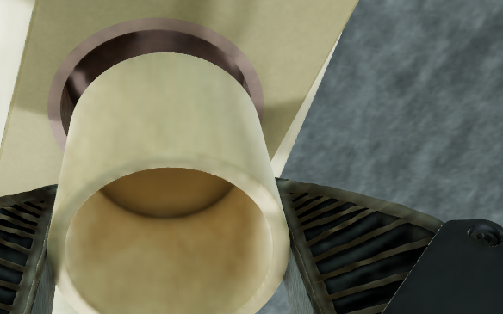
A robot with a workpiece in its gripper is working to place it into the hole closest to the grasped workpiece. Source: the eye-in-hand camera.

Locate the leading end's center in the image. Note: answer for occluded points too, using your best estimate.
(165, 140)
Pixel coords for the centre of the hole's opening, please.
(156, 113)
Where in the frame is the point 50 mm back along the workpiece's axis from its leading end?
(168, 240)
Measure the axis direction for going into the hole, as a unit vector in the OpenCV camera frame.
[-0.04, -0.65, 0.76]
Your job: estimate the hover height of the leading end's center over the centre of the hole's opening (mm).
8.7 mm
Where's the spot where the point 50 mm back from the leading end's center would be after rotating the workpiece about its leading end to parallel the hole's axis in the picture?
(171, 262)
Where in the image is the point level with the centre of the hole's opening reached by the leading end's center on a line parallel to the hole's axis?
(164, 123)
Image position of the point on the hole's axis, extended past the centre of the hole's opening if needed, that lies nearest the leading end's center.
(156, 130)
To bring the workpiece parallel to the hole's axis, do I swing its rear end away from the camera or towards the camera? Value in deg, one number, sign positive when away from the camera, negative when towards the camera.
9
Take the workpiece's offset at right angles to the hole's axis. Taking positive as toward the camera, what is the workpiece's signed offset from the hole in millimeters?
-3.7 mm
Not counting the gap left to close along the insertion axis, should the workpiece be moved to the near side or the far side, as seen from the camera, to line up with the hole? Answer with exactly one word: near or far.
near
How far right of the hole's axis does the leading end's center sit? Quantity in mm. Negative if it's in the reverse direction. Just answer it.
2.3
